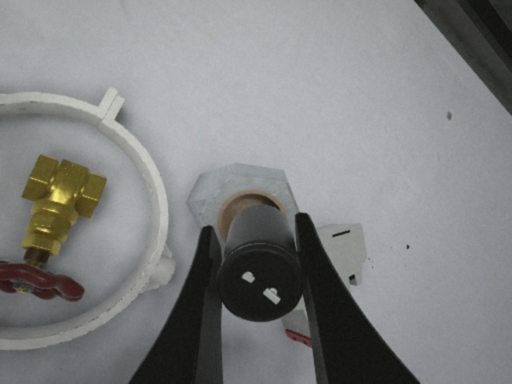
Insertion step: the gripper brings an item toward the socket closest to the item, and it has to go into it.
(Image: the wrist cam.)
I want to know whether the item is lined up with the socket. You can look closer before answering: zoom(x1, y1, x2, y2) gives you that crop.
zoom(140, 140, 320, 320)
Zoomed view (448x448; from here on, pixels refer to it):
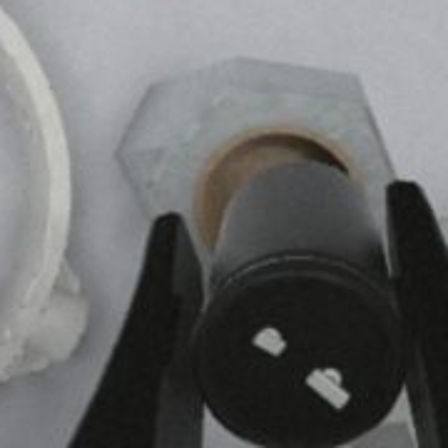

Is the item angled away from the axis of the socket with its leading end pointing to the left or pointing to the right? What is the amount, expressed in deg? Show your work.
Leading end at (300, 231)
30 mm back along its center line: (299, 313)
If it were straight, that would be at (299, 315)
The difference has a component of 0.4 px to the right
At about 6.87 px/mm, that's 0.4 / 6.87 = 0.1 mm
Its rear end leans asin(0.1 / 30) = 0° that way
Answer: 0°

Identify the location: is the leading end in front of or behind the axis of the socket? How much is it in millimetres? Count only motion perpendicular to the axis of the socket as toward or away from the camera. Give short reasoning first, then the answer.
Leading end at (300, 231), socket at (279, 206)
Gap along the axis ≈ 18.7 mm
Pushed straight in, it lands at (300, 192)
Its miss has a component of 15.2 px toward the viewer
Scale that way ≈ 4.67 px/mm
Offset = 15.2 / 4.67 = 3.3 mm
Answer: 3.3 mm in front

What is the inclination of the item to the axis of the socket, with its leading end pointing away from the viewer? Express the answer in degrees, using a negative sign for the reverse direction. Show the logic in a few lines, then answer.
If it were straight, the item would be seen about 24° from end-on
It's seen about 23° from end-on
Its rear end leans 24 - 23 = 1° toward the viewer, so its leading end points away from the viewer
Answer: 1

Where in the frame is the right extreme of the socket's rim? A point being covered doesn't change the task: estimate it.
(357, 210)

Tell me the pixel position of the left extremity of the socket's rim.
(202, 203)

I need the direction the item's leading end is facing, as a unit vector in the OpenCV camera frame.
[0.02, -0.29, 0.96]
